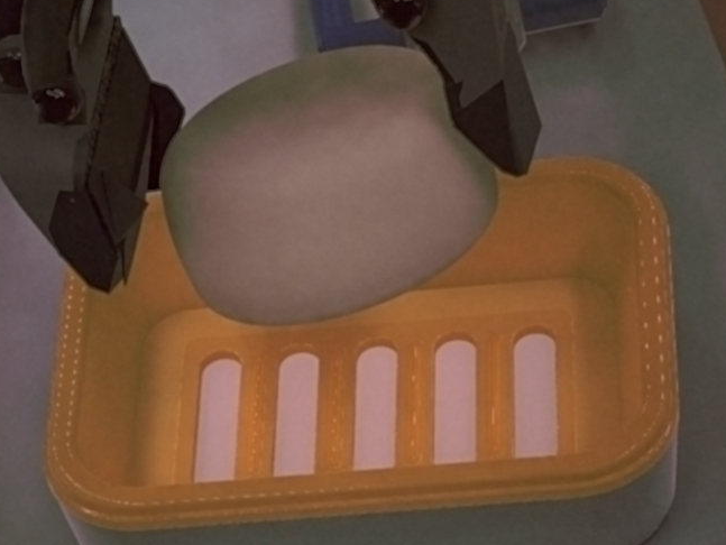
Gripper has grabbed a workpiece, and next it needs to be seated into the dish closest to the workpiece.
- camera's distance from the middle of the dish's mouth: 70.2 cm
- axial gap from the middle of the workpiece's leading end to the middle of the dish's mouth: 17.8 mm
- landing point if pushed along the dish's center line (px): [363, 307]
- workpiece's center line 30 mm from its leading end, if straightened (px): [329, 143]
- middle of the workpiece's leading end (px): [350, 248]
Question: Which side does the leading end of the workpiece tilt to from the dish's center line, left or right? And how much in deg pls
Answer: right, 7.5°
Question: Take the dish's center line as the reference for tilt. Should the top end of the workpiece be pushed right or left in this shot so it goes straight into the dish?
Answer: Right.
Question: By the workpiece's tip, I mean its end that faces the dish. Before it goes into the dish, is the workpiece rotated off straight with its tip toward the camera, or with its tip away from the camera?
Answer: It's rotated with its tip toward the camera.
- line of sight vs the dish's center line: 44.4°
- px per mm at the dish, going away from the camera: 3.4
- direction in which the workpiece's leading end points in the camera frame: [0.31, 0.85, 0.43]
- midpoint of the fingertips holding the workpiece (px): [341, 214]
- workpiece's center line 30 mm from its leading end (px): [304, 122]
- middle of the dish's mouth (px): [357, 323]
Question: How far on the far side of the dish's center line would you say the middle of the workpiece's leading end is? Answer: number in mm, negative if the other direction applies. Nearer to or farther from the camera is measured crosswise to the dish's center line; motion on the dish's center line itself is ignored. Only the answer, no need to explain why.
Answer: 4.2
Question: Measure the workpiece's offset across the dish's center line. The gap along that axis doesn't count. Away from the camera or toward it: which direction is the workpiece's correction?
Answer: Toward the camera.
